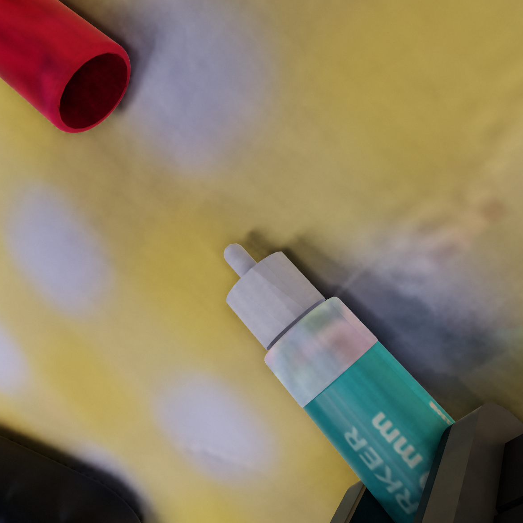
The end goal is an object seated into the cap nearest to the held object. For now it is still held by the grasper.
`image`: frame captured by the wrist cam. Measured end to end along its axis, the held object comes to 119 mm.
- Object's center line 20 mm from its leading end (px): (307, 336)
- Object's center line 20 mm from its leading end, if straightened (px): (320, 322)
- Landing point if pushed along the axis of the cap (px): (94, 138)
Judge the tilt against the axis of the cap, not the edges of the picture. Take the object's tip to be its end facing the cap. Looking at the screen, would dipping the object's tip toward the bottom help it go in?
Yes
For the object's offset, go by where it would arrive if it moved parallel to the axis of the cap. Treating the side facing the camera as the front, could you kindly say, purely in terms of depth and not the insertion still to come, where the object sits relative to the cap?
Behind it
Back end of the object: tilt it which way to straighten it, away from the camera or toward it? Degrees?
Away from the camera, 11°
